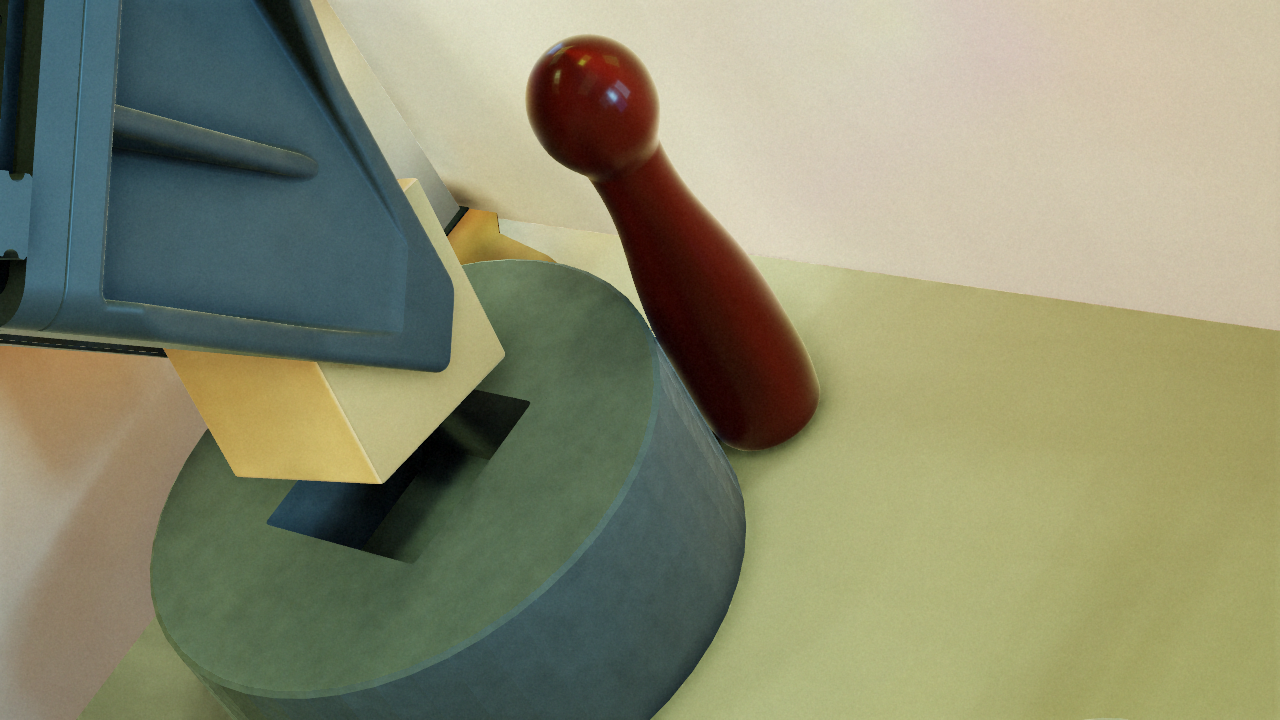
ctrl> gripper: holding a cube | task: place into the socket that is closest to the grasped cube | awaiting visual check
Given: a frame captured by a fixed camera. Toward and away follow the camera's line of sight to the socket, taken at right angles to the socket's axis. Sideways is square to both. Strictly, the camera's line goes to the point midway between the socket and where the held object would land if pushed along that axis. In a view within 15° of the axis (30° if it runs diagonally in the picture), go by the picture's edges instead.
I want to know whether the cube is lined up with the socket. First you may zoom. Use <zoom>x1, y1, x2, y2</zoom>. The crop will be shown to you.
<zoom>130, 260, 590, 720</zoom>
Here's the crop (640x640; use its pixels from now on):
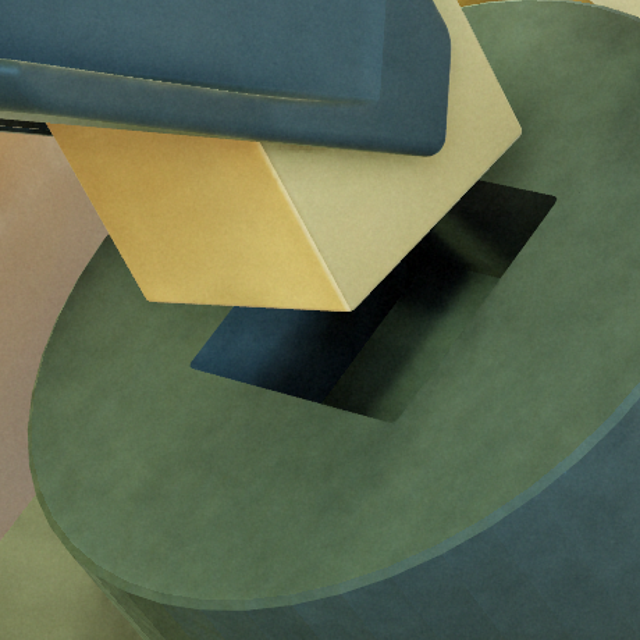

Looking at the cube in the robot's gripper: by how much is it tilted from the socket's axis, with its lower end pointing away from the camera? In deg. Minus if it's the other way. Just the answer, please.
-11.2

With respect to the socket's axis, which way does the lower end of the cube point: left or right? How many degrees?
left, 6.7°

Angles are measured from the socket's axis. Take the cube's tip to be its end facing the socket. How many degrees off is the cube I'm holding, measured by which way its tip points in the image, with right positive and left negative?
-6.7°

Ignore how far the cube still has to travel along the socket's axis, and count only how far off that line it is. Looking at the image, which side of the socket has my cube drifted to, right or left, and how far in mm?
Right, 0.8 mm

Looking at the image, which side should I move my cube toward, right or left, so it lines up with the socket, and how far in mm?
Left, 0.8 mm

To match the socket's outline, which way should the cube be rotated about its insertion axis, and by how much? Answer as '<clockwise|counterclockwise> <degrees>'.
clockwise 5.0

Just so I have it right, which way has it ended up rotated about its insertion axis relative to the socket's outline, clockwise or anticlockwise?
Anticlockwise

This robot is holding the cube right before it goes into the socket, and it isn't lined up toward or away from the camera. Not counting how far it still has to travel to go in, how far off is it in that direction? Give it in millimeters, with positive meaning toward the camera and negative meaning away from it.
+2.7 mm
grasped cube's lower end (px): [335, 218]
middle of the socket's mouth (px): [371, 282]
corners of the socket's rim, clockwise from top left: [351, 152], [559, 197], [394, 424], [187, 367]
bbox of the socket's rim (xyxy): [187, 152, 559, 424]
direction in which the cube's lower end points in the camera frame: [0.38, 0.81, 0.45]

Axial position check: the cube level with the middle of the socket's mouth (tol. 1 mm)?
no
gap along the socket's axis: 11.3 mm
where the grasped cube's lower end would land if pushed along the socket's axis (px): [388, 291]
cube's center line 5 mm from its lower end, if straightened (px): [312, 185]
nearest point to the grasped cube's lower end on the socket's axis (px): [319, 209]
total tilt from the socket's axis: 13.0°
